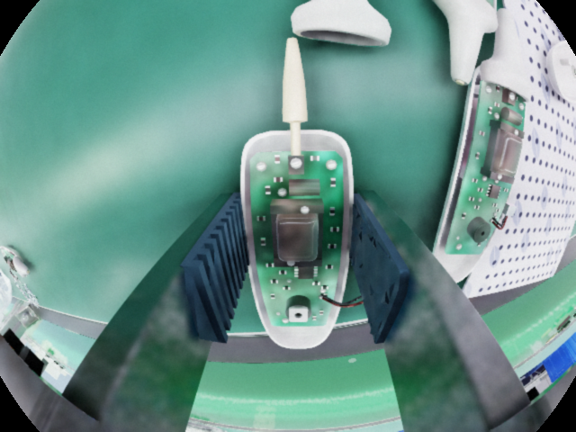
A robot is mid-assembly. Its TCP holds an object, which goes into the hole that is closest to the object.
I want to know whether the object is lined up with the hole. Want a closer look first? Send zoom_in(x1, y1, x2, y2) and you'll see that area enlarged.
zoom_in(170, 0, 420, 250)
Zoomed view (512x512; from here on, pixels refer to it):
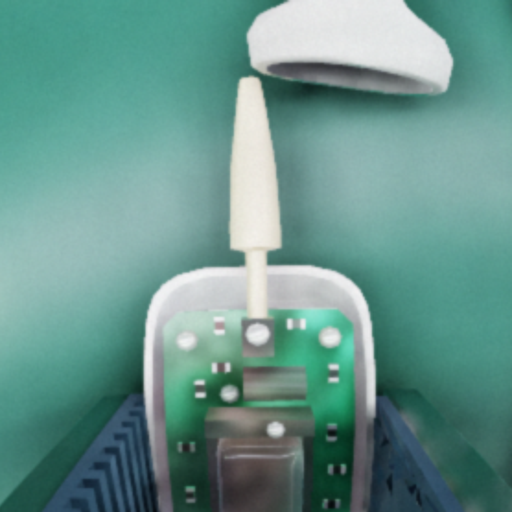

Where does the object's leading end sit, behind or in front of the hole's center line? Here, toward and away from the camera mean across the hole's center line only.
Behind

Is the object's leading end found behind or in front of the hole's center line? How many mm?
2.5 mm behind

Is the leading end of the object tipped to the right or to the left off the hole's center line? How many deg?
5 deg left

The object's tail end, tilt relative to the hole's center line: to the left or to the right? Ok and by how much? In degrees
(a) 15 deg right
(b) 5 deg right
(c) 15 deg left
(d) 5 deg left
b

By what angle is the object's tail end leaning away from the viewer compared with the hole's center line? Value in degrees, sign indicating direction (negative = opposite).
-5
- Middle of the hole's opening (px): (351, 76)
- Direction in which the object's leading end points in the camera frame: [-0.03, -0.93, -0.36]

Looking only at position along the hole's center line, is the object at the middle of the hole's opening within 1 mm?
Yes
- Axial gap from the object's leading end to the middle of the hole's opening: 0.9 mm
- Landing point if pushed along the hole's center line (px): (250, 74)
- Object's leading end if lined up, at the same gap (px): (350, 82)
